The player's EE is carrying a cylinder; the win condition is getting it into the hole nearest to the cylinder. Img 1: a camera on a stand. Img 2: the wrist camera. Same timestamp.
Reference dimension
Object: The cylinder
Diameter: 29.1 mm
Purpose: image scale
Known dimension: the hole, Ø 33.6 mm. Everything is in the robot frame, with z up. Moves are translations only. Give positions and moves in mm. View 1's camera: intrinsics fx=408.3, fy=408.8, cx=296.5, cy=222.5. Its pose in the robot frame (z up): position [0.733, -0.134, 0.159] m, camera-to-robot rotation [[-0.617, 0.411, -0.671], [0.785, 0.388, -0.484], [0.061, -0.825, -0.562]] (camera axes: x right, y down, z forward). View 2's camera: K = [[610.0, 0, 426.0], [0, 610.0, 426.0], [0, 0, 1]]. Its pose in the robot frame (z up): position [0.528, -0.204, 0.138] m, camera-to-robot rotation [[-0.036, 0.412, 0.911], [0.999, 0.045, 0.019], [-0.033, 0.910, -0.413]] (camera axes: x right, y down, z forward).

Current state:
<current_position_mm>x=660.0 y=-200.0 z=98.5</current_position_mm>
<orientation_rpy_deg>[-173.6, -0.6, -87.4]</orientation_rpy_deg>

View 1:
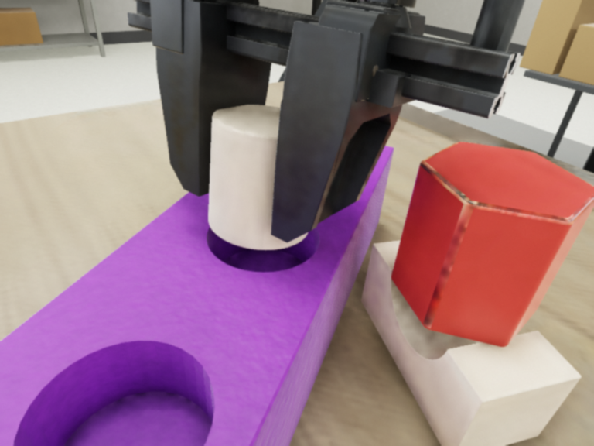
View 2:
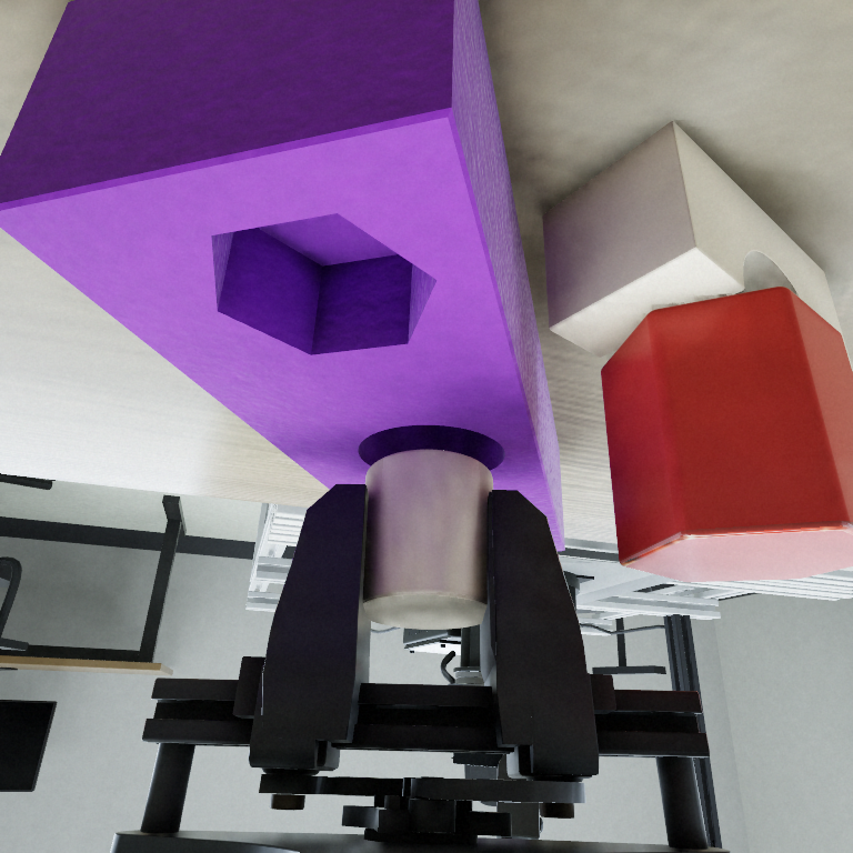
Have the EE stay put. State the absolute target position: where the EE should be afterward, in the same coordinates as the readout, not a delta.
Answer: x=660.0 y=-200.0 z=98.5
